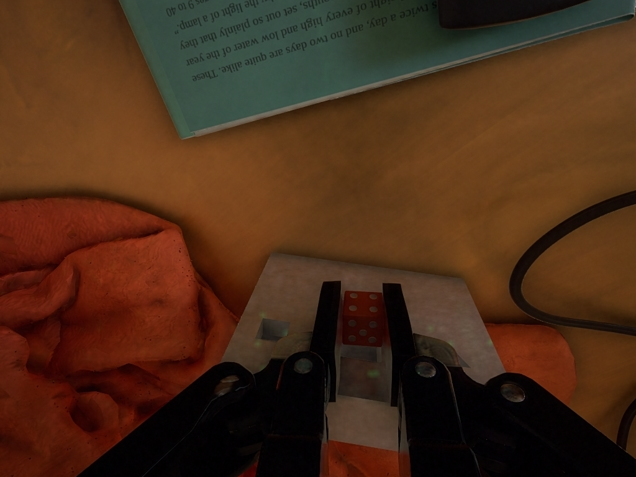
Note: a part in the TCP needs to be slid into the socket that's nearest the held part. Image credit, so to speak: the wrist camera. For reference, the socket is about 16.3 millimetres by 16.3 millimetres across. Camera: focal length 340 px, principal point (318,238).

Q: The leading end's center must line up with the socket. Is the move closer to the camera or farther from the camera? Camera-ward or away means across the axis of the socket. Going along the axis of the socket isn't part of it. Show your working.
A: Leading end at (362,332), socket at (360,343)
Gap along the axis ≈ 4.0 mm
Pushed straight in, it lands at (360,340)
Its miss has a component of 3.1 px farther from the camera
Scale that way ≈ 1.84 px/mm
Offset = 3.1 / 1.84 = 1.7 mm
Answer: Closer
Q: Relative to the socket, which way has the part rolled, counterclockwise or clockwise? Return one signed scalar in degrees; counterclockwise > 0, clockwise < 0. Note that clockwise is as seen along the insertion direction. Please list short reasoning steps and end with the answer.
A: Across its leading end, its midline runs from (343,331) to (381,334)
Matched to the socket, that would run from (343,331) to (381,333)
So it's rolled about 1° clockwise
Answer: -1
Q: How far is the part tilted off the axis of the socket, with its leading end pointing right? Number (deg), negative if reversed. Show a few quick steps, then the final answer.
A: Leading end at (362,332)
10 mm back along its center line: (363,312)
If it were straight, that would be at (366,312)
The difference has a component of 3.4 px left
At about 2.72 px/mm, that's 3.4 / 2.72 = 1.2 mm
Its tail end leans asin(1.2 / 10) = 7° that way, so its leading end points right
Answer: 7
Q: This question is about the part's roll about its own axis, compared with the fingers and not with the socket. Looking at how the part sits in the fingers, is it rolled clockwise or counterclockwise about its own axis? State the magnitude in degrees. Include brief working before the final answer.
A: Across its leading end, its midline runs from (343,331) to (381,334)
Square in the fingers, that would run from (343,331) to (381,333)
So it's rolled about 2° clockwise
Answer: Clockwise, 2°
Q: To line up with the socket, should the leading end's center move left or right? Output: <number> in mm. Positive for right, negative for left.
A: -0.1
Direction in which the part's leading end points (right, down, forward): [0.04, 0.88, 0.47]
